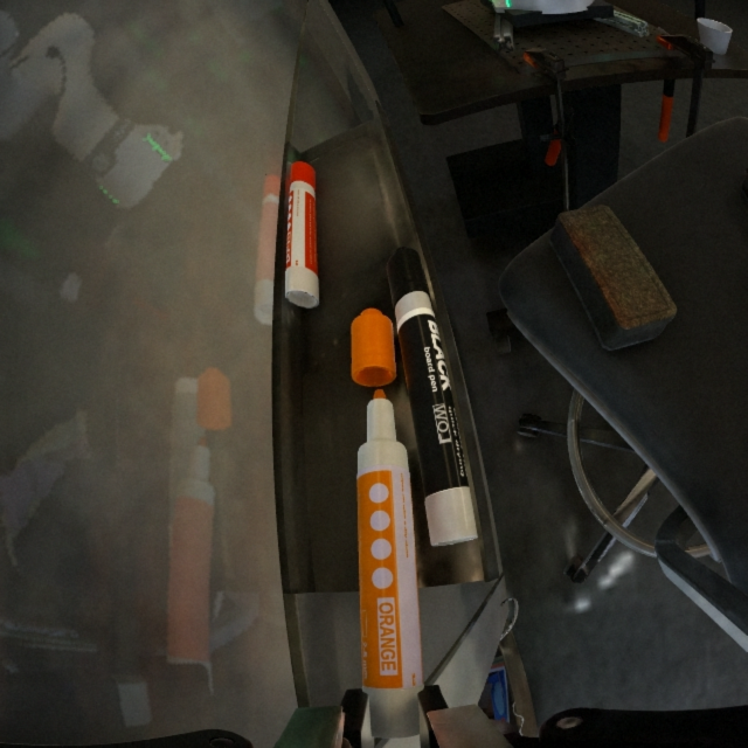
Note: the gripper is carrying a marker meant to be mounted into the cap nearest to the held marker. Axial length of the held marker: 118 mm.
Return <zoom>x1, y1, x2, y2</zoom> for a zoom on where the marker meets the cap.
<zoom>320, 310, 500, 490</zoom>
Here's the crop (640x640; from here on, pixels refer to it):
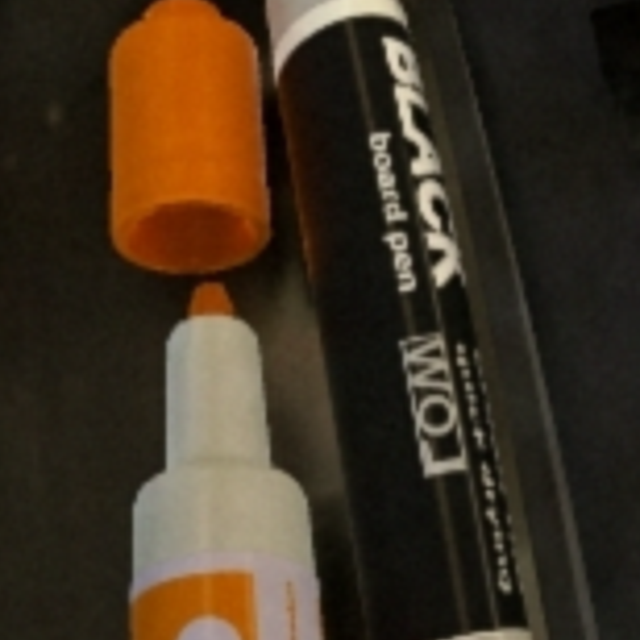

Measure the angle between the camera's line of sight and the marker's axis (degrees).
54

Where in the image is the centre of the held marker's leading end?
(209, 287)

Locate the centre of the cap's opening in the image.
(190, 238)

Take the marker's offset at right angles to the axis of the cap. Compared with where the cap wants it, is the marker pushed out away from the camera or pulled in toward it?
Pulled in

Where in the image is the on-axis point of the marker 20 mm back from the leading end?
(215, 452)

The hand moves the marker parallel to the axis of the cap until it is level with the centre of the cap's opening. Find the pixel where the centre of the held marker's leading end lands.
(207, 217)

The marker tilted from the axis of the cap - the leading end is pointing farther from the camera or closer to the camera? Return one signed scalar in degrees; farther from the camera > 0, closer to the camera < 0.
10

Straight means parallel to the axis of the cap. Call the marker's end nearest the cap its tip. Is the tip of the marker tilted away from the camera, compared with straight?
Yes

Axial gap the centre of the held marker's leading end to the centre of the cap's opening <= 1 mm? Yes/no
no

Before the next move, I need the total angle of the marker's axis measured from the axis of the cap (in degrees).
10
